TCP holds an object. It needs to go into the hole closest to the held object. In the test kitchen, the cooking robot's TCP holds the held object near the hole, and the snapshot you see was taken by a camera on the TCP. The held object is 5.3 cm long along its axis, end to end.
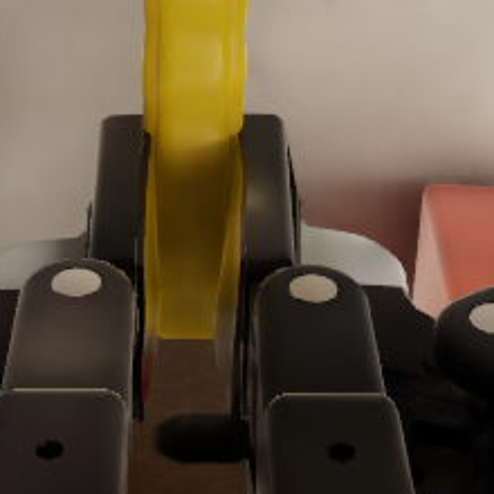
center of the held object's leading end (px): (188, 323)
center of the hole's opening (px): (207, 438)
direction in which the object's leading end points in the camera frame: [-0.03, 0.96, 0.28]
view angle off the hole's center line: 61.8°
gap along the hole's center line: 16 mm
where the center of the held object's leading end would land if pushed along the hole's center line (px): (184, 436)
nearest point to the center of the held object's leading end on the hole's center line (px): (211, 325)
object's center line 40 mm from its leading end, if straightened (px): (197, 34)
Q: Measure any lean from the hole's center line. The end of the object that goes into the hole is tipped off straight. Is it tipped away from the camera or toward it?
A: away
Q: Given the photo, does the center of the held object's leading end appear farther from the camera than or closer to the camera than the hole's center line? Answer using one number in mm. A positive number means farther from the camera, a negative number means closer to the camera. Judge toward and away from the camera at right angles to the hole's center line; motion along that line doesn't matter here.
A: 0
